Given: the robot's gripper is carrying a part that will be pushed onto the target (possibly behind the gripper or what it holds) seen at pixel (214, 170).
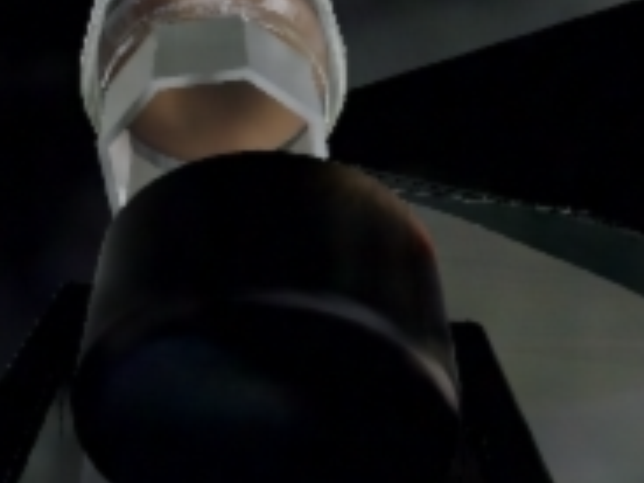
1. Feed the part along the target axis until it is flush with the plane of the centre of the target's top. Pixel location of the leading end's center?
(256, 170)
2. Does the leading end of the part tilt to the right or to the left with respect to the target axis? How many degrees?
right, 5 deg
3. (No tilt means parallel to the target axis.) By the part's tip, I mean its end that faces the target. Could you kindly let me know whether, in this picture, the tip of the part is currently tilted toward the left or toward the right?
The tip is tilted toward the right.
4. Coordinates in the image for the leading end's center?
(267, 280)
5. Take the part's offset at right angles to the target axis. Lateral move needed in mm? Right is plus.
-5 mm
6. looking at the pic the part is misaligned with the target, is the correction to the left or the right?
to the left
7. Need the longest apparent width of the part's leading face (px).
339 px
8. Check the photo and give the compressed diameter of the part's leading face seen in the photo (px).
241 px
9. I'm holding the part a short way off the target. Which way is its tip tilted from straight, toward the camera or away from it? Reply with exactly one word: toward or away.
toward
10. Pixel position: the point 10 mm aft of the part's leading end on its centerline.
(265, 355)
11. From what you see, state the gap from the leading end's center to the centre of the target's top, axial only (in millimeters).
21 mm
